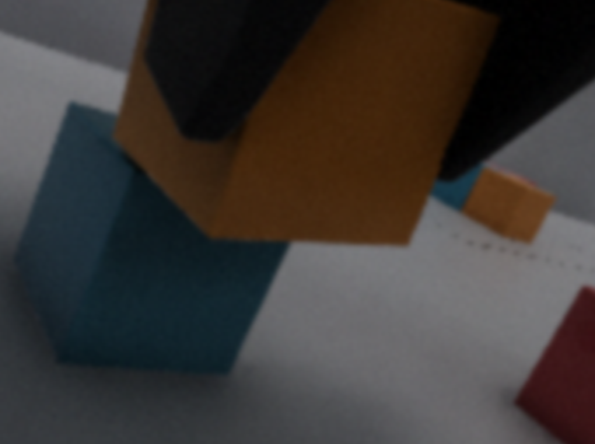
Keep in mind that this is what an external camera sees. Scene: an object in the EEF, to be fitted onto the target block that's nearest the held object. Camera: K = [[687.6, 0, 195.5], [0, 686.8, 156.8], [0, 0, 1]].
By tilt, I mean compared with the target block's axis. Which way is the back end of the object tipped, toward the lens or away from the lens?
Toward the lens
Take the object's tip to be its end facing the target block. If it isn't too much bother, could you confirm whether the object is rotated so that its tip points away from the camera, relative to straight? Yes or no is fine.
Yes
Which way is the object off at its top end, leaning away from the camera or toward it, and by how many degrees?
Toward the camera, 5°
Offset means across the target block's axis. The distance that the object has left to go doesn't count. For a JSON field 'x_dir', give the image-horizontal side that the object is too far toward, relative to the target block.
right
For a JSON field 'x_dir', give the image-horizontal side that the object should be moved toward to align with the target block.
left
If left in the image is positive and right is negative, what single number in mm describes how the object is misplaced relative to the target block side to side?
-15 mm
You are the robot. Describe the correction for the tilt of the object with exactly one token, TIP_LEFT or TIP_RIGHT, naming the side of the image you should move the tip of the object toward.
TIP_LEFT
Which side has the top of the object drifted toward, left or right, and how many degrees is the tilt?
Left, 6°
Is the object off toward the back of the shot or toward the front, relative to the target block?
Toward the front
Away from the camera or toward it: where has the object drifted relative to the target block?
Toward it
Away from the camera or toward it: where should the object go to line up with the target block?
Away from it
